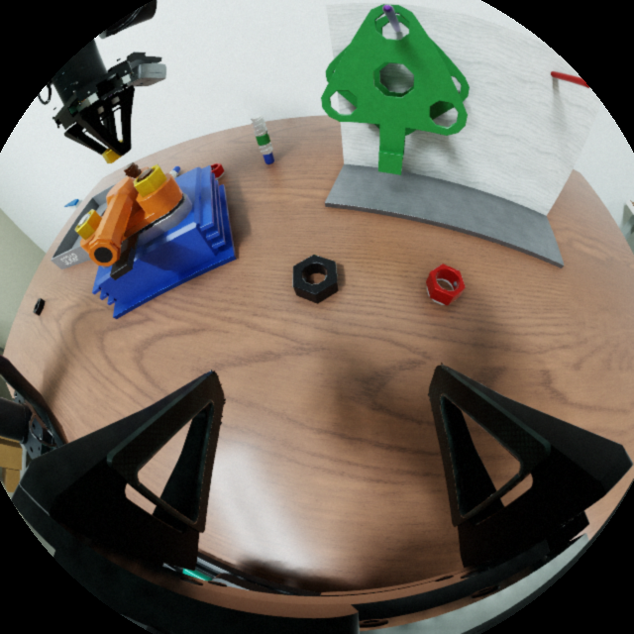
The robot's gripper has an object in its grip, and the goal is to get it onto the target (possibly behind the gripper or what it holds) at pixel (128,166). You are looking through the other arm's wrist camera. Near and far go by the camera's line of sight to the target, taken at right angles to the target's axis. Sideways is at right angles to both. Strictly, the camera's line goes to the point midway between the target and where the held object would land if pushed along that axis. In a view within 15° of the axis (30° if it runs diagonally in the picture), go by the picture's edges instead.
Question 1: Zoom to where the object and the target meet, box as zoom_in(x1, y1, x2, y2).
zoom_in(60, 100, 160, 200)
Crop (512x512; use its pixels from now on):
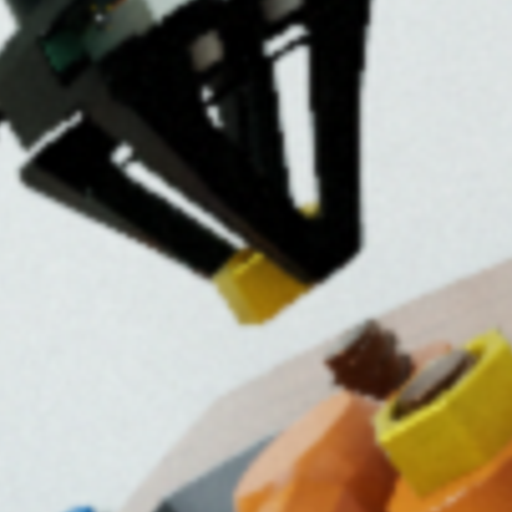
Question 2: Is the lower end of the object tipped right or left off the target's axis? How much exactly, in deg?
left, 1°
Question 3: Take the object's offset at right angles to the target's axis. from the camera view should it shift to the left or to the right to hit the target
to the right
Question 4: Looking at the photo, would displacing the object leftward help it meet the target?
No
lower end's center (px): (298, 286)
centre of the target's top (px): (348, 337)
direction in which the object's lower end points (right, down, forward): [0.07, 0.41, 0.91]
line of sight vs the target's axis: 79°
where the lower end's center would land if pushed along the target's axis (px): (338, 346)
